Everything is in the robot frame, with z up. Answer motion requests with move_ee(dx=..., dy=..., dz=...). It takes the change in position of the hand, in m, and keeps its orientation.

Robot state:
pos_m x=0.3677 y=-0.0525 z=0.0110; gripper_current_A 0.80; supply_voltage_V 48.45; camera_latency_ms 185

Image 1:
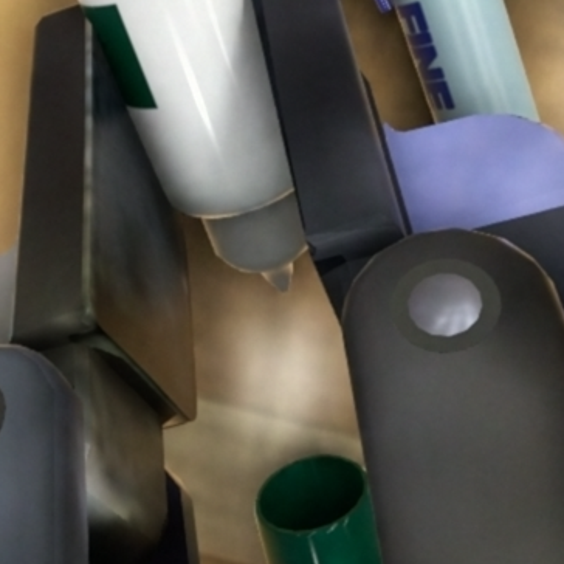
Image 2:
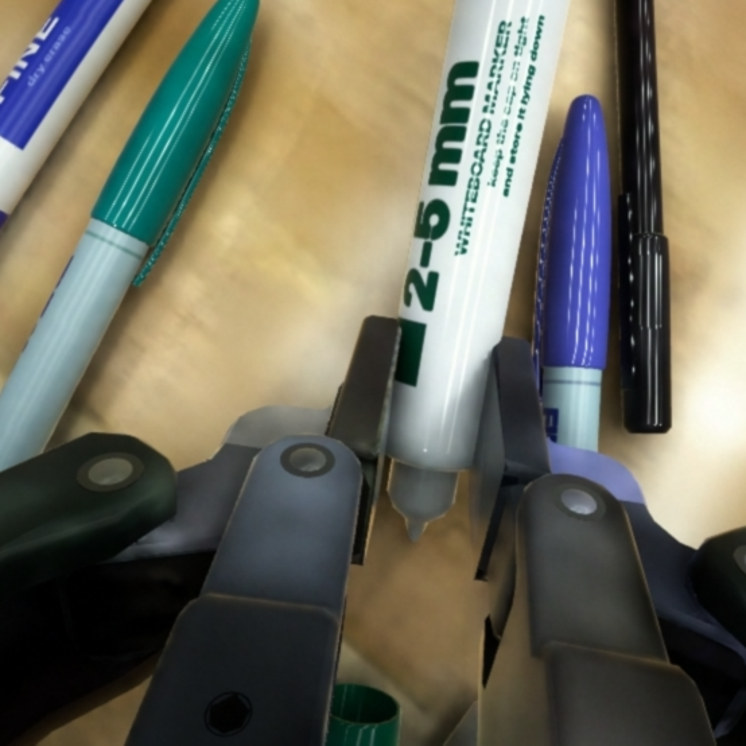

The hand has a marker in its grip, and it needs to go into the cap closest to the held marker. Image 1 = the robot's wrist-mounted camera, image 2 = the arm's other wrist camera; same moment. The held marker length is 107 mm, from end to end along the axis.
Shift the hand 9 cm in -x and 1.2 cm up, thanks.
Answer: move_ee(dx=-0.0900, dy=0.0000, dz=0.0120)

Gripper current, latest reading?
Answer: 0.80 A
